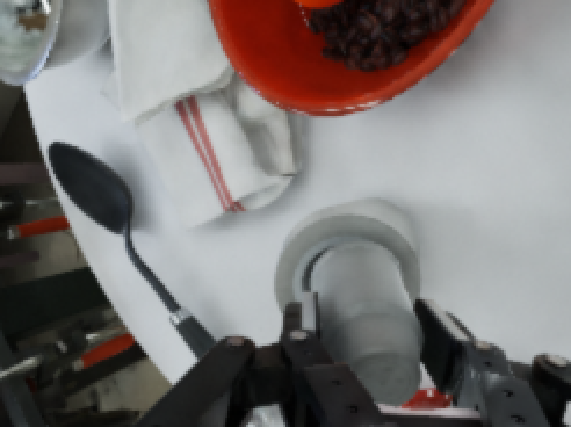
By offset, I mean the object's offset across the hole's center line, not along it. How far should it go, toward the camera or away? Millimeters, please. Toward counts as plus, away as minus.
-3.5 mm
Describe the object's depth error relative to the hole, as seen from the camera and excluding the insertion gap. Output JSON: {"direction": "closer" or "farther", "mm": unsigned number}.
{"direction": "closer", "mm": 3.5}
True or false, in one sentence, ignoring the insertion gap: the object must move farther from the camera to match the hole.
True, it must move farther from the camera.
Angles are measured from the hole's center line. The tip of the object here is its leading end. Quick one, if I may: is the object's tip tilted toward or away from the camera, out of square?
Toward
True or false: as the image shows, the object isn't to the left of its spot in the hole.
True
